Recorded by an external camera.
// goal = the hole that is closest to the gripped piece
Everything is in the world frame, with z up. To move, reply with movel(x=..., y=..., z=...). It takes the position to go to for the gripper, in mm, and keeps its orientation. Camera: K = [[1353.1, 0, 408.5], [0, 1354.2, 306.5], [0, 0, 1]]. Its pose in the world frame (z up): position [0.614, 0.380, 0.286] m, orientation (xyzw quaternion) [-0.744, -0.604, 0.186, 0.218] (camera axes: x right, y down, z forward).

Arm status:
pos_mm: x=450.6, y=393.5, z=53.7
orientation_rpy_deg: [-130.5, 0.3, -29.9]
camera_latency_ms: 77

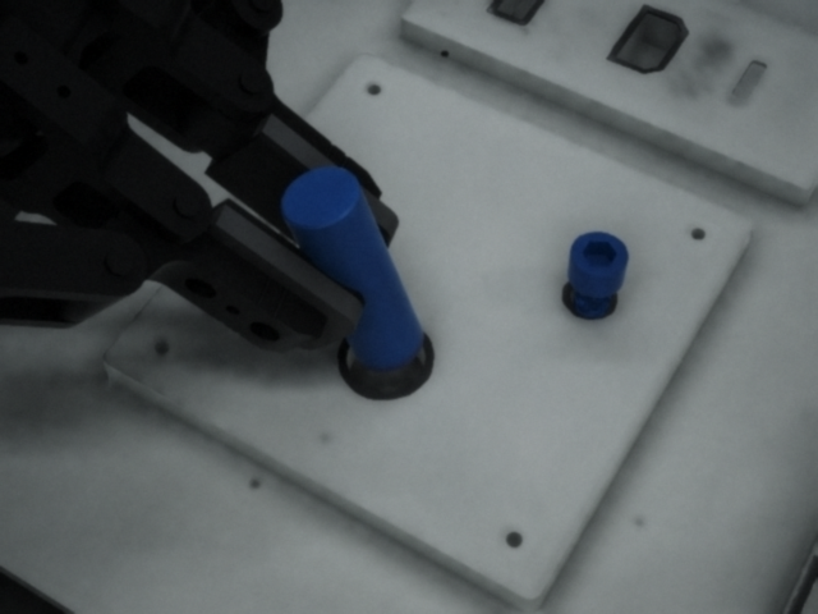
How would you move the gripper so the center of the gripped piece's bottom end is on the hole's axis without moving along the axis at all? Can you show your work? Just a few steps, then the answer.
Now at x=450.6, y=393.5, z=53.7
Move by x=1.6, y=-1.2, z=0.0
x: 450.6 + 1.6 = 452.2
y: 393.5 - 1.2 = 392.3
z: 53.7 + 0.0 = 53.7
=> movel(x=452.2, y=392.3, z=53.7)

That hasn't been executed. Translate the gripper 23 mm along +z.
movel(x=450.6, y=393.5, z=76.7)
